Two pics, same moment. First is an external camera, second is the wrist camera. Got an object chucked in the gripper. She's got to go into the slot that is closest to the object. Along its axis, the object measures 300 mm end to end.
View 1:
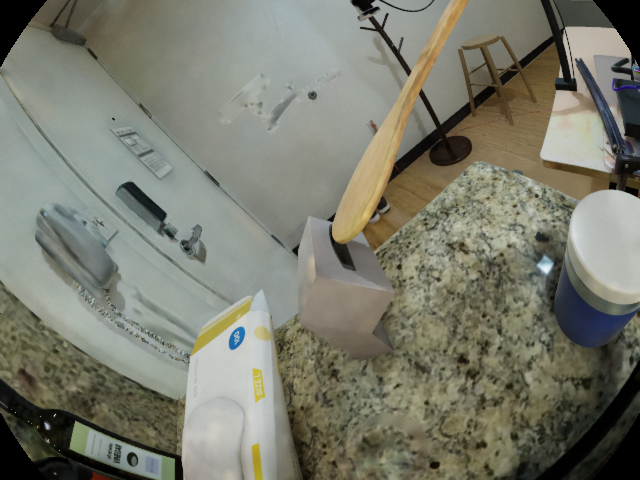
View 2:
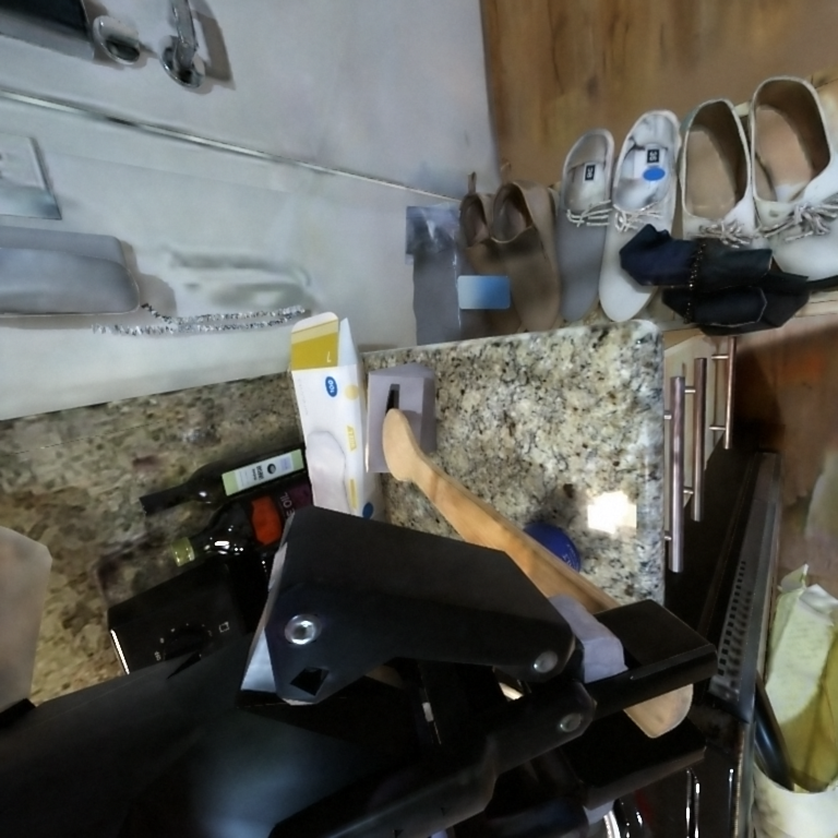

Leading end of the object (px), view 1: [334, 237]
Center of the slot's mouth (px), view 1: [338, 243]
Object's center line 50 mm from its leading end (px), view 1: [367, 177]
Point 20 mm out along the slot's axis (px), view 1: [347, 220]
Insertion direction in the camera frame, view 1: [-0.29, 0.87, 0.39]
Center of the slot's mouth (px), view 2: [391, 421]
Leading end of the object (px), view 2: [384, 432]
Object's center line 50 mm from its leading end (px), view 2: [398, 446]
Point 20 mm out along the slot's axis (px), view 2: [393, 425]
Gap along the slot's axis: 8 mm
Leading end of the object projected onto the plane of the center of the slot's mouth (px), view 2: [383, 431]
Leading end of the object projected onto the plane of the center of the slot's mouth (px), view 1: [331, 247]
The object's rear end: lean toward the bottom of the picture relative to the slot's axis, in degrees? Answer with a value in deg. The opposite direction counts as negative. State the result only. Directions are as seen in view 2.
1
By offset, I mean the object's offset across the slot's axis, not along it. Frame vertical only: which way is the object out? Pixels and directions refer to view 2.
Toward the bottom
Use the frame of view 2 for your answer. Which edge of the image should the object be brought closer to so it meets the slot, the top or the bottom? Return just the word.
top
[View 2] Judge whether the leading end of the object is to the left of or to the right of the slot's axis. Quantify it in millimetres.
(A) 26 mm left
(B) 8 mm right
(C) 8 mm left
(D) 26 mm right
C
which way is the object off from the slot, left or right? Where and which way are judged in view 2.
left
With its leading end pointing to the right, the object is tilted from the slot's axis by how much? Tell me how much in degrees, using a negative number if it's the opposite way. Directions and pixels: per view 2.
-9
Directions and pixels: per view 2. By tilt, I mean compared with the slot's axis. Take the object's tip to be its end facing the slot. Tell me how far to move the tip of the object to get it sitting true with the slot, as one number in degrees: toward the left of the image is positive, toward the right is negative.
-9°
